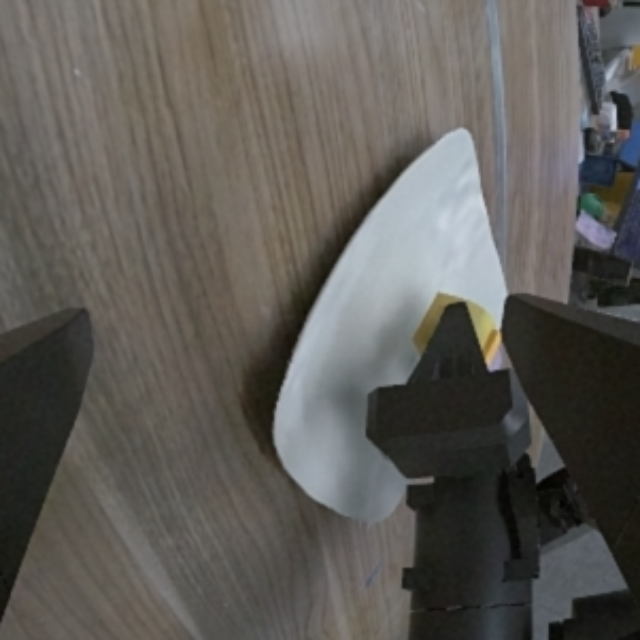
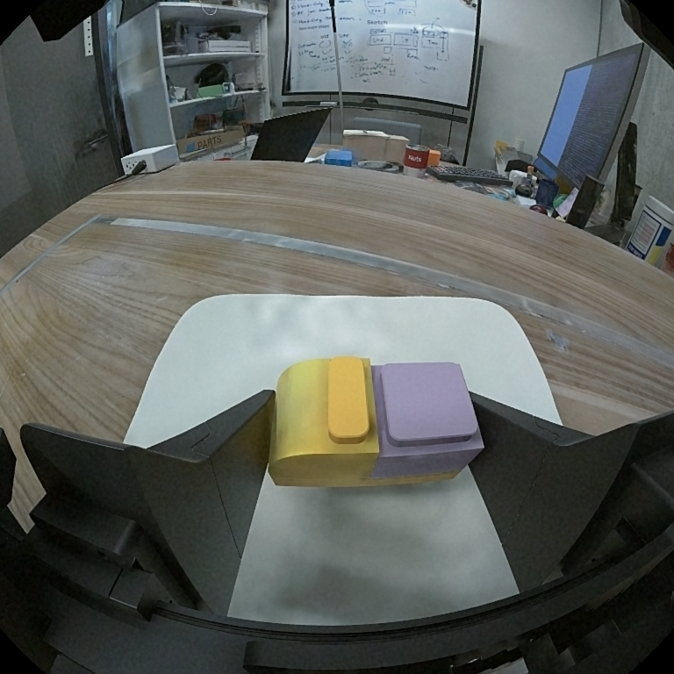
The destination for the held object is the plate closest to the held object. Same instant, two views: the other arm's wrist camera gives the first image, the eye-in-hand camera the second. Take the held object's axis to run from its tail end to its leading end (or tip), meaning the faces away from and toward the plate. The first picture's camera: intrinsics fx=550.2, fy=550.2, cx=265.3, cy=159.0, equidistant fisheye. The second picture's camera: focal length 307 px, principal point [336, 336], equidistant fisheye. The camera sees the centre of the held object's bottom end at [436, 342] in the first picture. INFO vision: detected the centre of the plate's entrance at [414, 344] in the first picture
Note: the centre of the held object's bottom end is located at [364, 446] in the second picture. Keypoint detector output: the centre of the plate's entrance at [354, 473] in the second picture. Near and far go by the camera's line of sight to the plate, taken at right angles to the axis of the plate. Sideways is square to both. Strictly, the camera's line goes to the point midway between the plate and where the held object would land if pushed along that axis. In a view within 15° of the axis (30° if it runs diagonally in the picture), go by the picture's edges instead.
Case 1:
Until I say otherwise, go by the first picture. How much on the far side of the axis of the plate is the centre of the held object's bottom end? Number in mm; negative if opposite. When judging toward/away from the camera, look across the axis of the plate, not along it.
+6.2

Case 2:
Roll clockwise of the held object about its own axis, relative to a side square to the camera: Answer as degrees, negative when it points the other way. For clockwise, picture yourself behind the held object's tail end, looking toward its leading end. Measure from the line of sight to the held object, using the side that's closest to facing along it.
+22
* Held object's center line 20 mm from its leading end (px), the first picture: [466, 352]
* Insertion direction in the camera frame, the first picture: [-0.70, -0.12, 0.71]
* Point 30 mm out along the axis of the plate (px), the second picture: [359, 444]
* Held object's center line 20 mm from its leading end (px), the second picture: [370, 421]
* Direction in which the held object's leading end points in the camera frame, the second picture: [-0.02, 0.69, 0.72]
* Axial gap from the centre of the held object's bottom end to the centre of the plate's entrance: 10.4 mm
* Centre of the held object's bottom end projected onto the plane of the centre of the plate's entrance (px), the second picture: [362, 455]
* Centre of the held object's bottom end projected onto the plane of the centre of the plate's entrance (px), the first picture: [421, 337]
